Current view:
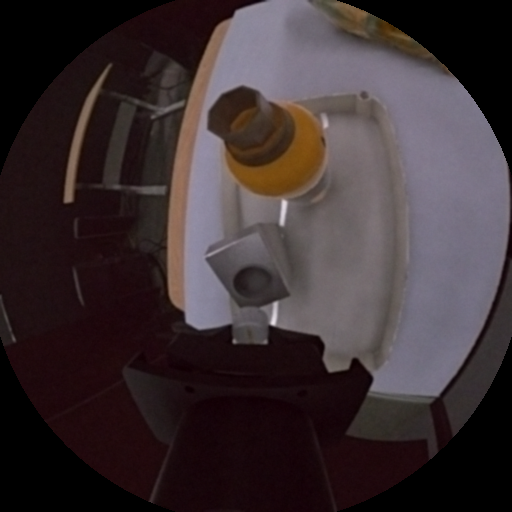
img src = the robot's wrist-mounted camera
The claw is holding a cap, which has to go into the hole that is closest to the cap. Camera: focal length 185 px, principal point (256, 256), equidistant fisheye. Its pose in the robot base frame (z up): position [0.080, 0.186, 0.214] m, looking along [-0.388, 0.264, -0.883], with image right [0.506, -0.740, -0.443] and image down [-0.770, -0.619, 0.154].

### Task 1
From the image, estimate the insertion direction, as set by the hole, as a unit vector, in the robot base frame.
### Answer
[0.00, 0.54, -0.84]

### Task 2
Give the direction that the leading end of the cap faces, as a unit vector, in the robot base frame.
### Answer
[0.01, 0.52, -0.85]

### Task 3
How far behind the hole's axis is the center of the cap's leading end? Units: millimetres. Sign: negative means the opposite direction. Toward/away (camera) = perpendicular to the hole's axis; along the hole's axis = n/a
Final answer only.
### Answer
22.8

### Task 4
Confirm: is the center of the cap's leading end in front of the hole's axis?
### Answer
No

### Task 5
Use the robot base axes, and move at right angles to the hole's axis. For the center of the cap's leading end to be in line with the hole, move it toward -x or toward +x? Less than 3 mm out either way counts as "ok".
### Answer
+x
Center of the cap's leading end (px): (250, 318)
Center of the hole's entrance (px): (253, 283)
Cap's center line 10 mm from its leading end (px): (250, 327)
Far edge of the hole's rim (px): (253, 298)
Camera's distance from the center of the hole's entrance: 16.8 cm
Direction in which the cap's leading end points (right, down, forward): [0.00, -0.46, 0.89]
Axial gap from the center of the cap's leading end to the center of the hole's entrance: 22.4 mm
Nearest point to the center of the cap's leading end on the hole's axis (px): (253, 299)
